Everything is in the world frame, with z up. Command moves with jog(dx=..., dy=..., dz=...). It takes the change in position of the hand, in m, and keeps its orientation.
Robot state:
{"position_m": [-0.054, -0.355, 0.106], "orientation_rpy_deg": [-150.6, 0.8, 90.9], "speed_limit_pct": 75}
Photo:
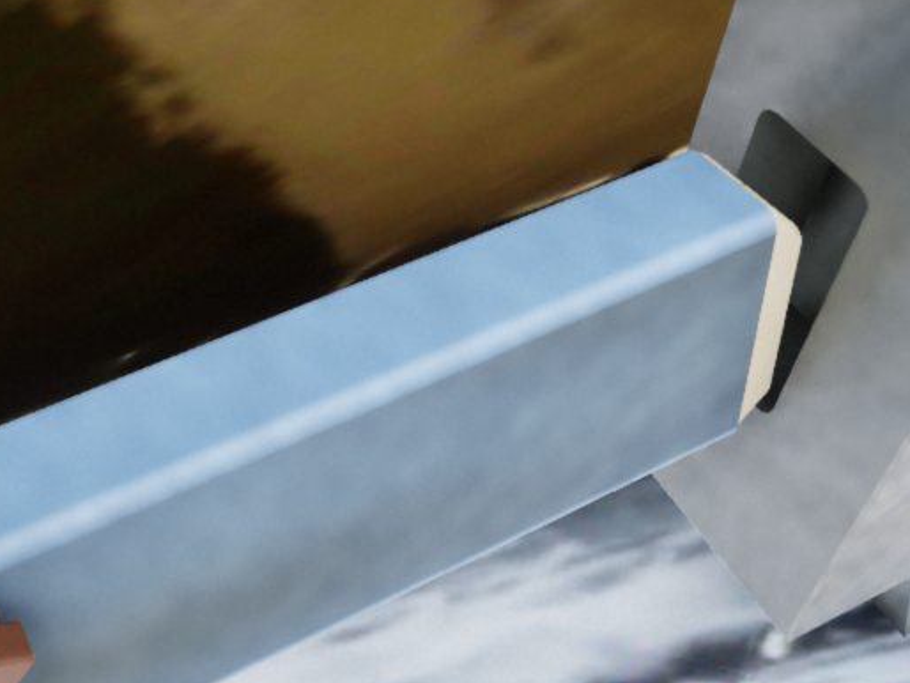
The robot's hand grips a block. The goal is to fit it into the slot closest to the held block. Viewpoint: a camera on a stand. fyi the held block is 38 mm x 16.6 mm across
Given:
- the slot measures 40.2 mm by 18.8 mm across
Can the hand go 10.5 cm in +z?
jog(dx=0.000, dy=0.000, dz=0.105)
